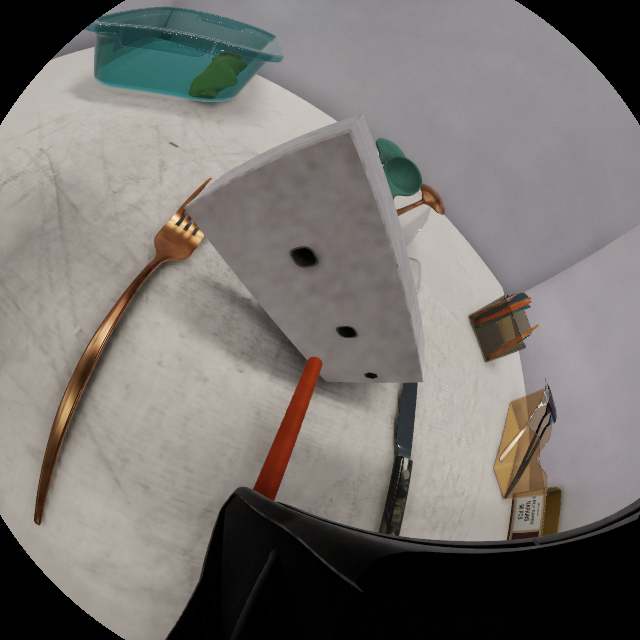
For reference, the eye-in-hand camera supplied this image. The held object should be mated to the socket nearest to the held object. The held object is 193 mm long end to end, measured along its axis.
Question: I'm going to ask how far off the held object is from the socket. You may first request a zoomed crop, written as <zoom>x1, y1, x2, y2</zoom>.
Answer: <zoom>220, 250, 440, 470</zoom>
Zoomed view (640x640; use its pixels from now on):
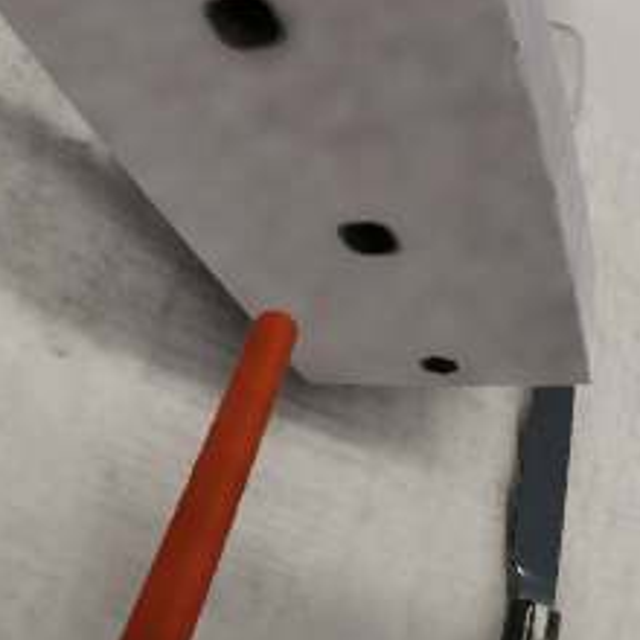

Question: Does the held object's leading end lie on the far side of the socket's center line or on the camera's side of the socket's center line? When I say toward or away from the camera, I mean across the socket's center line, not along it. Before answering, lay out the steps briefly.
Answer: Leading end at (280, 318), socket at (368, 239)
Gap along the axis ≈ 20.7 mm
Pushed straight in, it lands at (317, 185)
Its miss has a component of 40.1 px towards the camera
Scale that way ≈ 4.12 px/mm
Offset = 40.1 / 4.12 = 9.7 mm
=> Camera's side

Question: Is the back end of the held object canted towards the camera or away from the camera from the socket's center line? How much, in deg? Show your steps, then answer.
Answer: Leading end at (280, 318)
30 mm back along its center line: (191, 550)
If it were straight, that would be at (212, 560)
The difference has a component of 2.7 px towards the camera
At about 1.35 px/mm, that's 2.7 / 1.35 = 2.0 mm
Its back end leans asin(2.0 / 30) = 4° that way, so its leading end points away from the camera
=> 4 degrees towards

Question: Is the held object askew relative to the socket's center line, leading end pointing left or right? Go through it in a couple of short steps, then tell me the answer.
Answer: Leading end at (280, 318)
30 mm back along its center line: (191, 550)
If it were straight, that would be at (212, 560)
The difference has a component of 22.2 px left
At about 9.61 px/mm, that's 22.2 / 9.61 = 2.3 mm
Its back end leans asin(2.3 / 30) = 4° that way, so its leading end points right
=> Right
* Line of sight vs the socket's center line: 56 degrees
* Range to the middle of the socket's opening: 11.0 cm
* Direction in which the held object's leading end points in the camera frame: [0.30, -0.73, 0.62]
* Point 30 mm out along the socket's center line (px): (325, 431)
